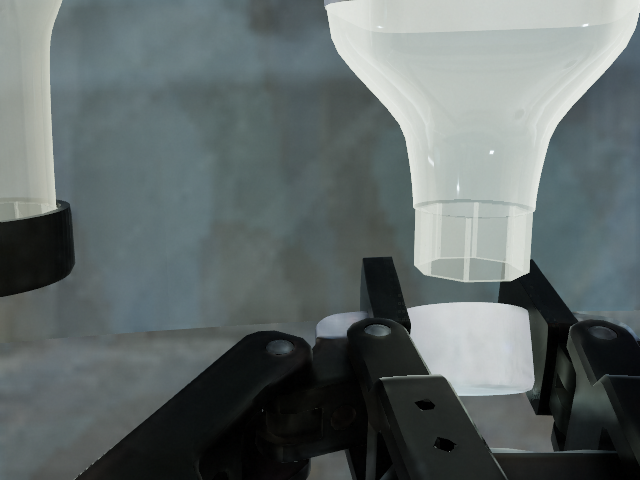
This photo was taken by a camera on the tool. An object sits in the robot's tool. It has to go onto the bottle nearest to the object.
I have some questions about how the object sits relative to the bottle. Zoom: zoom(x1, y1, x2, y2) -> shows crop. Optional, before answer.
zoom(290, 160, 550, 420)
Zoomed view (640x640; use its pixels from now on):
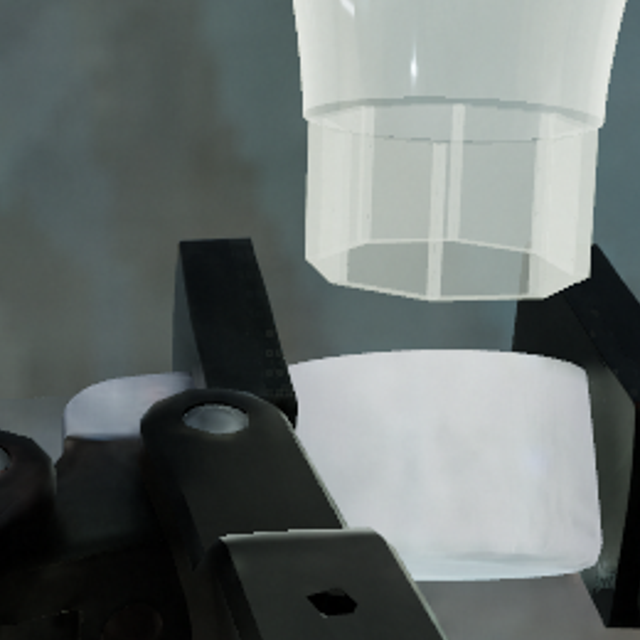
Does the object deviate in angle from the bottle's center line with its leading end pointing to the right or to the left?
left
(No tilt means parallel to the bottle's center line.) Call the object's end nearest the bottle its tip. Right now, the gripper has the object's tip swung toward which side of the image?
Left
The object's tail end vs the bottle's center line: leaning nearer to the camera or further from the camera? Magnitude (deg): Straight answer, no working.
28° nearer
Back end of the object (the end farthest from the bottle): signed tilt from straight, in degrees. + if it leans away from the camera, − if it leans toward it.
-28°
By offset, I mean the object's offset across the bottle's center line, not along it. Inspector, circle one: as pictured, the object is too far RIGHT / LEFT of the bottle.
Left
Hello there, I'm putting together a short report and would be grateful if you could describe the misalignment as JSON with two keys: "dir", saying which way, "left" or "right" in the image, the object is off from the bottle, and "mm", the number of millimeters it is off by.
{"dir": "left", "mm": 1.9}
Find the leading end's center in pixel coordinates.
[417, 382]
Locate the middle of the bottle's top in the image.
[443, 267]
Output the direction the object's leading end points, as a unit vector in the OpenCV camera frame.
[0.01, -0.96, 0.29]
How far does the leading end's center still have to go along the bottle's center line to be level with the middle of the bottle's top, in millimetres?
11.3 mm
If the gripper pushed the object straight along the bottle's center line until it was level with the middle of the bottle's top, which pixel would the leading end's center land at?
[422, 264]
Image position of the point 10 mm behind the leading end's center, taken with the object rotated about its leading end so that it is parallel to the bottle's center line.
[413, 485]
